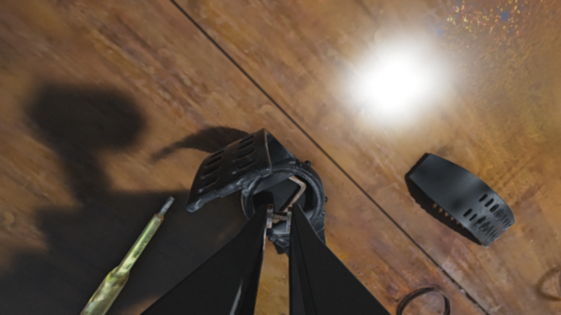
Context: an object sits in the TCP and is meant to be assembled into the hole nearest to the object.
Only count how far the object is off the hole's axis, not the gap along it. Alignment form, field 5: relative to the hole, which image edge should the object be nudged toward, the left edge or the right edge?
Right edge

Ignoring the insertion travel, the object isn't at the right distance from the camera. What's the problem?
It's too far from the camera.

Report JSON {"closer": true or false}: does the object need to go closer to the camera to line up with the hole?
{"closer": true}
